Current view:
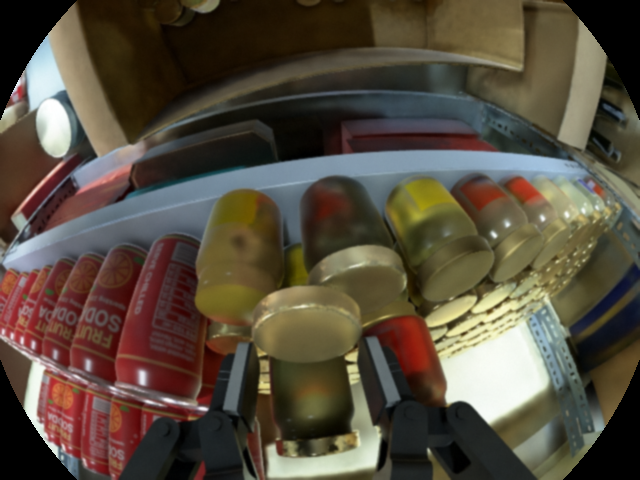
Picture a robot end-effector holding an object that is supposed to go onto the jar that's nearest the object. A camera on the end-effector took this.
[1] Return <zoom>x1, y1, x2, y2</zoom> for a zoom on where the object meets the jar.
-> <zoom>160, 110, 520, 470</zoom>
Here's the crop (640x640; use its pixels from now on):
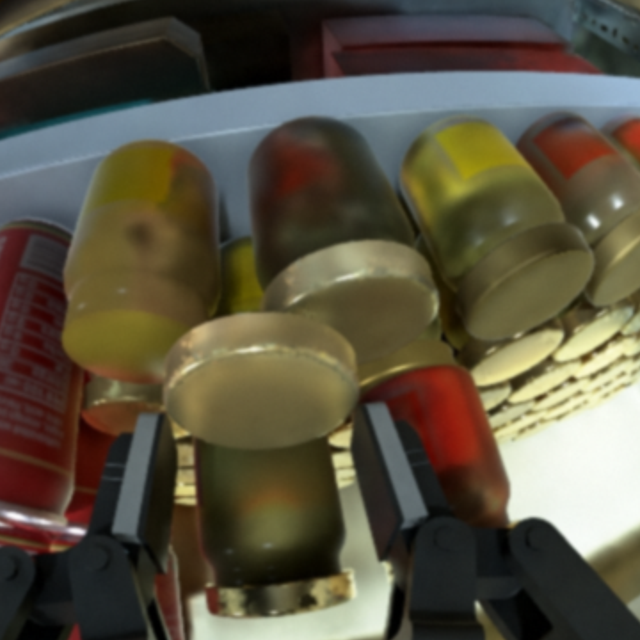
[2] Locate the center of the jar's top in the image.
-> (135, 353)
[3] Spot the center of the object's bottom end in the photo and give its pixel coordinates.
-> (260, 376)
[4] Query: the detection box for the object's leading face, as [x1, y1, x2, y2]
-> [163, 310, 356, 422]
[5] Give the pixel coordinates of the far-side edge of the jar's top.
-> (144, 384)
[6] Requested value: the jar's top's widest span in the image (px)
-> 150 px
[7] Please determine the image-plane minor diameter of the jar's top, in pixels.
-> 72 px
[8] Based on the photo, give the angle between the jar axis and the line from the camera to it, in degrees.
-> 62 deg
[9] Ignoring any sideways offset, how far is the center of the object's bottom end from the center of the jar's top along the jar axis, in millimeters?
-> 10.3 mm
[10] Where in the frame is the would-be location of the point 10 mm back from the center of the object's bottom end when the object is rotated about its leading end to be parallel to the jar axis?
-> (264, 411)
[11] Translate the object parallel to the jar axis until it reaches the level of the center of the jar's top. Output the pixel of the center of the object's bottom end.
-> (256, 343)
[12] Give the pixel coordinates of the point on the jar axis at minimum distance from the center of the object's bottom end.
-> (133, 385)
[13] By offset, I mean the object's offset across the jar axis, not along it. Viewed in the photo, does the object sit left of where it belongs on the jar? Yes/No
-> No
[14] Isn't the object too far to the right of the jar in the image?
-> Yes
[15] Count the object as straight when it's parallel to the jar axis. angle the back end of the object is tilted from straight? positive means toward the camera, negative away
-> +10°
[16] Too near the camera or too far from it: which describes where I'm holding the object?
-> Too near the camera.
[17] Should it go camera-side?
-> No.
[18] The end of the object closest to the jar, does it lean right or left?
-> It leans right.
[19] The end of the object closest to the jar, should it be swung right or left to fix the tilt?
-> It should be swung left.
